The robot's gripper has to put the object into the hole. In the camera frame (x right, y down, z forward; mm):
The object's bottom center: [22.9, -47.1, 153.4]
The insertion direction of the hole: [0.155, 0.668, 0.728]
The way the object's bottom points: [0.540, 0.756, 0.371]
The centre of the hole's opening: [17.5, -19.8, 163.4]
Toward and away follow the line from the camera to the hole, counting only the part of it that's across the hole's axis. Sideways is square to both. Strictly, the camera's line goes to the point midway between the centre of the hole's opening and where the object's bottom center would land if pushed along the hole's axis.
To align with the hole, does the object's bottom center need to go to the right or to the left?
left
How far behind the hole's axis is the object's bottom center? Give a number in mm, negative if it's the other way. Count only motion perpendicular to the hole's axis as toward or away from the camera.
14
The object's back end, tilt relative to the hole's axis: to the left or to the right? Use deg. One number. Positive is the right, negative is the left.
-25
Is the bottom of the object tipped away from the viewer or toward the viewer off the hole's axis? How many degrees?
toward, 19°
